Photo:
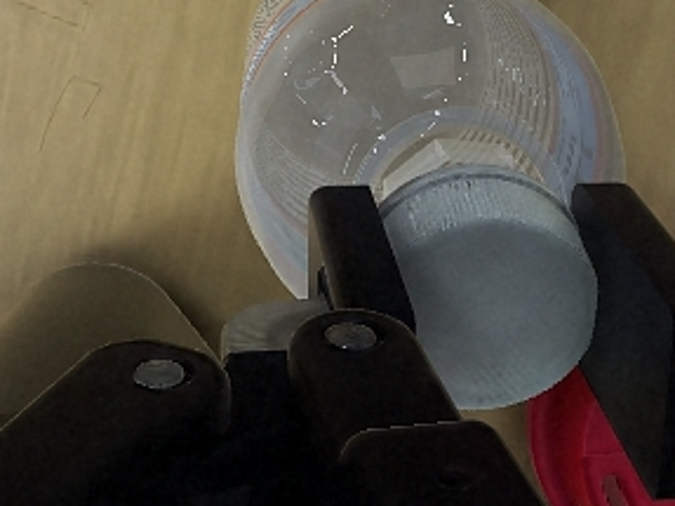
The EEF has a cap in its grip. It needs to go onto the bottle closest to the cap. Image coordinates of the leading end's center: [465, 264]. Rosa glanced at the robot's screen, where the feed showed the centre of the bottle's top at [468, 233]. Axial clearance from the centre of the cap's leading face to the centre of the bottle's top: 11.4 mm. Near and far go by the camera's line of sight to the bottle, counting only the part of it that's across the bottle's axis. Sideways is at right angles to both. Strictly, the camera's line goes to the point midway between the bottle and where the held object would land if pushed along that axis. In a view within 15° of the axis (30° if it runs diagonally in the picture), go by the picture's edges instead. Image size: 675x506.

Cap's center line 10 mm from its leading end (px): [481, 308]
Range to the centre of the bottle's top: 18.5 cm
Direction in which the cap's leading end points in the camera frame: [0.01, -0.43, 0.90]
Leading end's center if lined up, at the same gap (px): [482, 256]
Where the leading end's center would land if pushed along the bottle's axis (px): [453, 240]
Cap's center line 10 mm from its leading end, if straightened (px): [478, 288]

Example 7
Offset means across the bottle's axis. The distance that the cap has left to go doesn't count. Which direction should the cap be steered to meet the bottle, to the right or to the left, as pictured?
It should be steered to the right.

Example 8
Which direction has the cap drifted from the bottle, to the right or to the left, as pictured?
It has drifted to the left.

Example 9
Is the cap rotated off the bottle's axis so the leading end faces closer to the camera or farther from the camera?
Closer

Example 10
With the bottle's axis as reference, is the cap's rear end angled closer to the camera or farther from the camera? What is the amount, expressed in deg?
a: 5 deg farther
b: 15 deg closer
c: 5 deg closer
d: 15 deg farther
d
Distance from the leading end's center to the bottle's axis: 2.3 mm
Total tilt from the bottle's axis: 16 deg
